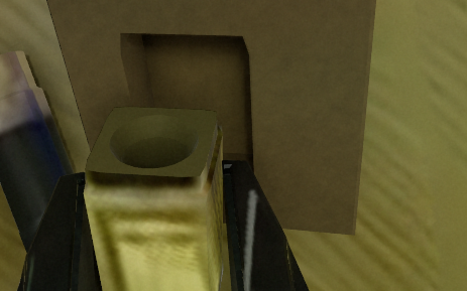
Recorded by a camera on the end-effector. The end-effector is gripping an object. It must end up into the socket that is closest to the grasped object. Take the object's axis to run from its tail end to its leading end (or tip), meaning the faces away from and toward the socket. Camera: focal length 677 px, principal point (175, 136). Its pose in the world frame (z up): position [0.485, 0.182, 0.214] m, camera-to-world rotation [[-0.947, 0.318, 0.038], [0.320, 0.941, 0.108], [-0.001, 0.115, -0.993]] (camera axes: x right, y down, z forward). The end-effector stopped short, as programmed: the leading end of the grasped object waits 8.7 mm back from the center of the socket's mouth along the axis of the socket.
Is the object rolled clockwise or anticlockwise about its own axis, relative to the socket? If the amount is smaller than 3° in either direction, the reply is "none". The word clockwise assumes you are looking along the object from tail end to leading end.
none
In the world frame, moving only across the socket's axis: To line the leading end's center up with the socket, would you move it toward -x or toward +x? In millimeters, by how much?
4.8 mm -x
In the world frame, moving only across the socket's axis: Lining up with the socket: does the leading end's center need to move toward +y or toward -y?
-y
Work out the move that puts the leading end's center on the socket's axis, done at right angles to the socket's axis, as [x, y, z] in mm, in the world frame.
[-4.8, -7.1, 7.1]
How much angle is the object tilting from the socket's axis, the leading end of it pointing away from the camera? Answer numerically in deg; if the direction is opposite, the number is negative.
7.6
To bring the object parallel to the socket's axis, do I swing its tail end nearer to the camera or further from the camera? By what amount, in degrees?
7.6° further
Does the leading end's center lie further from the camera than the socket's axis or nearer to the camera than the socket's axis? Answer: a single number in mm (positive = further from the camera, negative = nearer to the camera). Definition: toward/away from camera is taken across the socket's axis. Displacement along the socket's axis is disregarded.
11.1
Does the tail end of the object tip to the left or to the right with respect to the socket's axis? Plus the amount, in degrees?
1.6° right
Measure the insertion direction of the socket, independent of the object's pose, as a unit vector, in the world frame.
[-0.40, -0.50, -0.77]
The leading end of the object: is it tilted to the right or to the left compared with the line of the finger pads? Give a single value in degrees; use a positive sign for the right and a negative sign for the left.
11.6
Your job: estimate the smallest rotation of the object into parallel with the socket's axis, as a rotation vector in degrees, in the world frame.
[-6, 5, -1]
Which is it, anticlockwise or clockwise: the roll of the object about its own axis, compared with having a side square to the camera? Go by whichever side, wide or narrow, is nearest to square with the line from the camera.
Anticlockwise
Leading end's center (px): (172, 187)
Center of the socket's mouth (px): (192, 121)
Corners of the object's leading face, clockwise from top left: (110, 104), (222, 109), (226, 259), (131, 252)
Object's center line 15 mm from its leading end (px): (159, 240)
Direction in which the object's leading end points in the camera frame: [0.16, -0.60, 0.79]
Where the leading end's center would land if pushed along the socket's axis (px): (181, 157)
